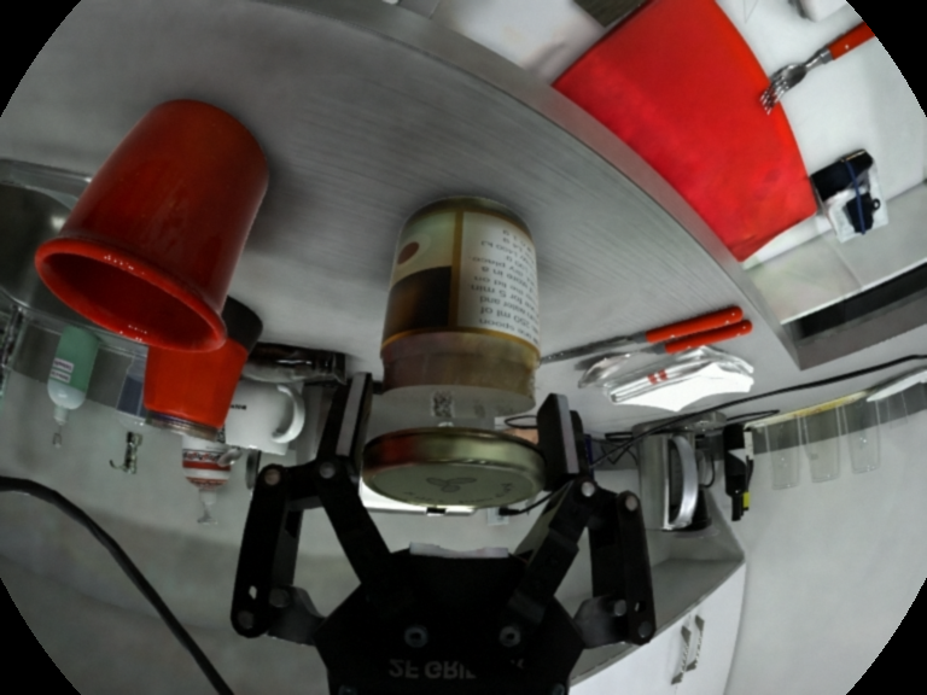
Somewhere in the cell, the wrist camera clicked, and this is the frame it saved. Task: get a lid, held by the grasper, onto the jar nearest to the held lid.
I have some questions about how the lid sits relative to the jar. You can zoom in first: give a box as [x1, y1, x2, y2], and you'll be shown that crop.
[360, 270, 650, 560]
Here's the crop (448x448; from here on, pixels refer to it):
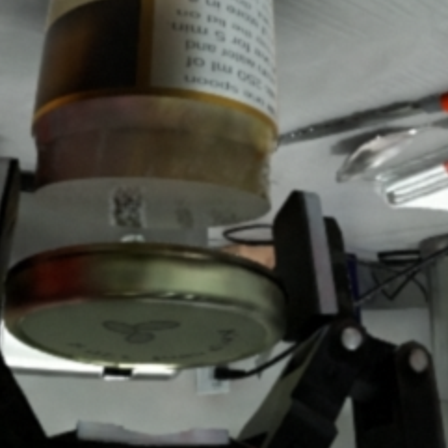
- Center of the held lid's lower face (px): (145, 300)
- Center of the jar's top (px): (151, 208)
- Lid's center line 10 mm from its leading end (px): (144, 336)
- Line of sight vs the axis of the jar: 78.3°
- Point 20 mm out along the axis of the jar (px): (148, 278)
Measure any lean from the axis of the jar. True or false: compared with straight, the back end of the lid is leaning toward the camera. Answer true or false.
true
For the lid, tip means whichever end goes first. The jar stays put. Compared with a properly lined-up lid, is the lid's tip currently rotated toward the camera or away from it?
The tip is rotated 17.1° away from the camera.
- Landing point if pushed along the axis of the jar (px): (149, 204)
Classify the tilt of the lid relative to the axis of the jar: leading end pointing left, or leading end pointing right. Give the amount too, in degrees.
0.8° left
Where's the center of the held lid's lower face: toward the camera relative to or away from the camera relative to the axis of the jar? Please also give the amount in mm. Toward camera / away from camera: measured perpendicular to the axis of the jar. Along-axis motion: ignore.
Hard to tell from this view: somewhere between 12.0 mm toward and 1.0 mm toward. A closer look or another angle would help.
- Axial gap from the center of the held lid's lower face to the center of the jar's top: 26.3 mm
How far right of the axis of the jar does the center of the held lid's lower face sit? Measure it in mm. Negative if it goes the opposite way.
-0.6
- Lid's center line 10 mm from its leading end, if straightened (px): (143, 338)
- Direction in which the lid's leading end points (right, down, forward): [0.02, -0.79, 0.62]
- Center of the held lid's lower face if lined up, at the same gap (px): (147, 301)
